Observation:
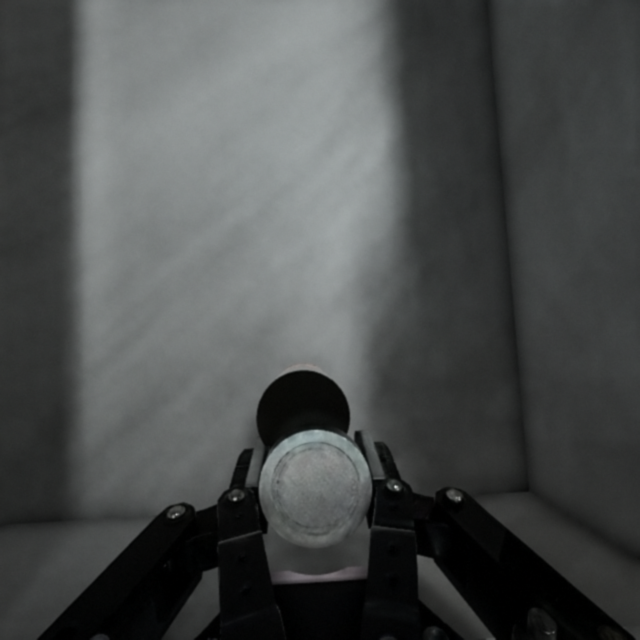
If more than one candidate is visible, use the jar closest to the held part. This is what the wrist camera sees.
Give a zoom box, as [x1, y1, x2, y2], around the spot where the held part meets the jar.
[100, 270, 470, 640]
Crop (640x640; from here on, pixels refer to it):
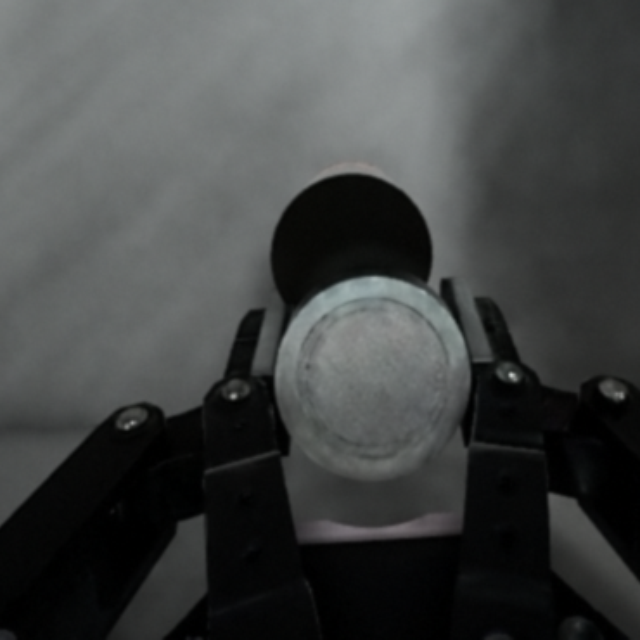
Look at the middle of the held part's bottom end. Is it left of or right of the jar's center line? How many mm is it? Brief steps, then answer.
Leading end at [372, 357], jar at [352, 255]
Gap along the axis ≈ 13.4 mm
Pushed straight on, it lands at [370, 338]
Its miss has a component of 18.5 px right
Scale that way ≈ 4.06 px/mm
Offset = 18.5 / 4.06 = 4.6 mm
Answer: right, 4.6 mm
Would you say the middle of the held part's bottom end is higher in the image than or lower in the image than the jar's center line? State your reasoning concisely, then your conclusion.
Leading end at [372, 357], jar at [352, 255]
Gap along the axis ≈ 13.4 mm
Pushed straight on, it lands at [370, 338]
Its miss has a component of 83.8 px down in the image
Scale that way ≈ 4.16 px/mm
Offset = 83.8 / 4.16 = 20.1 mm
Answer: lower
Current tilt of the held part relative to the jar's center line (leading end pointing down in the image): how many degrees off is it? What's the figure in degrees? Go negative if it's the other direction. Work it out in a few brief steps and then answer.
Leading end at [372, 357]
10 mm back along its center line: [373, 373]
If it were straight, that would be at [373, 373]
The difference has a component of 0.4 px up in the image
At about 4.96 px/mm, that's 0.4 / 4.96 = 0.1 mm
Its tail end leans asin(0.1 / 10) = 1° that way, so its leading end points down in the image
Answer: +1
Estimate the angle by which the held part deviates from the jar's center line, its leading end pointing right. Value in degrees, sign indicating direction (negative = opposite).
+1
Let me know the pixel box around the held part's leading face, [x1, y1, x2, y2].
[281, 265, 461, 451]
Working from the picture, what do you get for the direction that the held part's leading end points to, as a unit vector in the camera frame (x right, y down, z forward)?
[-0.03, 0.09, 1.00]
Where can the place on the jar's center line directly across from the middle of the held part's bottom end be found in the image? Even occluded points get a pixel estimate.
[352, 265]
